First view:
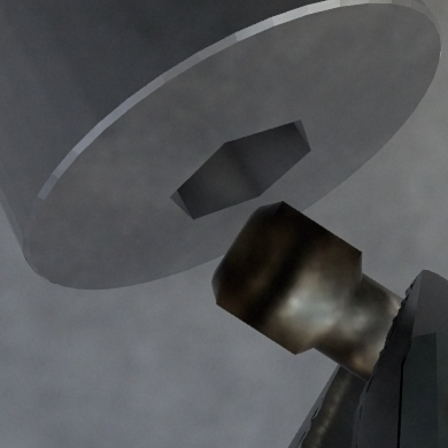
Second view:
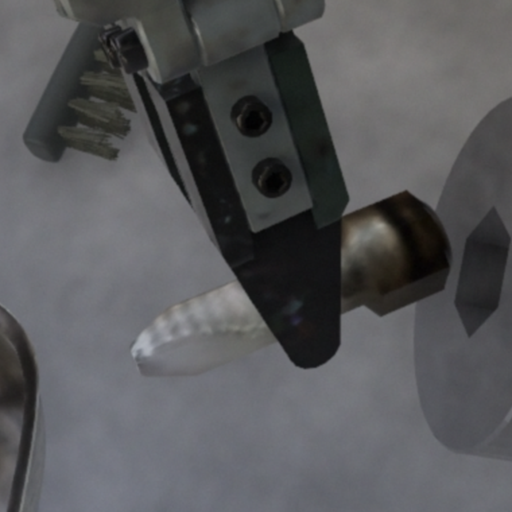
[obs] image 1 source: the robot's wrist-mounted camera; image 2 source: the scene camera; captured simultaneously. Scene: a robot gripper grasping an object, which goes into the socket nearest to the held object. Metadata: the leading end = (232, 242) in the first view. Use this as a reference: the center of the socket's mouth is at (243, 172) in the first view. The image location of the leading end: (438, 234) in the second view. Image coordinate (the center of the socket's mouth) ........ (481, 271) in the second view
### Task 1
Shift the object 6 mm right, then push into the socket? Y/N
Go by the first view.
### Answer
No. Tilt the object's back end 27 deg left and 19 deg closer to the camera, pivoting on its leading end. Then make that move, and slide it straight in.
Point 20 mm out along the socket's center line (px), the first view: (318, 300)
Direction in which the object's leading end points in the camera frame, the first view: [-0.84, -0.54, -0.03]
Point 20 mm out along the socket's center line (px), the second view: (369, 249)
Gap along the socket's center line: 8 mm
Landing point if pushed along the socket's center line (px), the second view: (479, 243)
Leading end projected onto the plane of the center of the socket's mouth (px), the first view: (206, 196)
